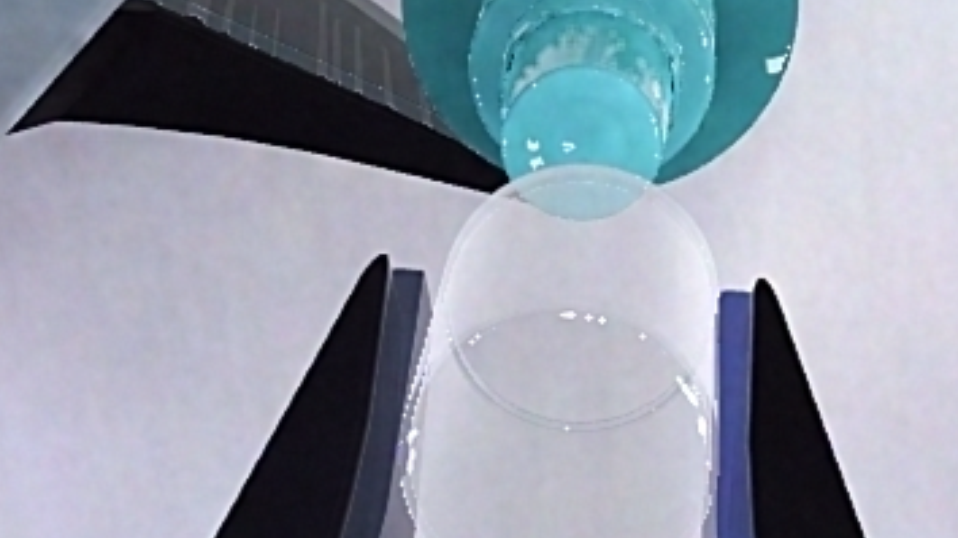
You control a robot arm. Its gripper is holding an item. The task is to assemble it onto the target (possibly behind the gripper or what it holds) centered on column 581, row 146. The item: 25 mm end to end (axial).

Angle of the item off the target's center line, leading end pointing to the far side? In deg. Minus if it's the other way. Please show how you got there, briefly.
If it were straight, the item would be seen about 25° from end-on
It's seen about 22° from end-on
Its rear end leans 25 - 22 = 3° to the near side, so its leading end points to the far side
Final answer: +3

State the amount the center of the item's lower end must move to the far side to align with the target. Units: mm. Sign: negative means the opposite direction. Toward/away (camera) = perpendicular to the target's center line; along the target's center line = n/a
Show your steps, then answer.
Leading end at [580, 297], target at [581, 146]
Gap along the axis ≈ 24.8 mm
Pushed straight on, it lands at [596, 174]
Its miss has a component of 26.3 px to the far side
Scale that way ≈ 10.74 px/mm
Offset = 26.3 / 10.74 = 2.4 mm
Final answer: -2.4

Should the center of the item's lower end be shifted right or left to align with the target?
left
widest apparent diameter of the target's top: 165 px
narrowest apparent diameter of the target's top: 156 px
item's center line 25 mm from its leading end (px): [559, 461]
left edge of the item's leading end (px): [442, 279]
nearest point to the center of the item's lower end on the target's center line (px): [562, 263]
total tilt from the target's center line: 3 degrees
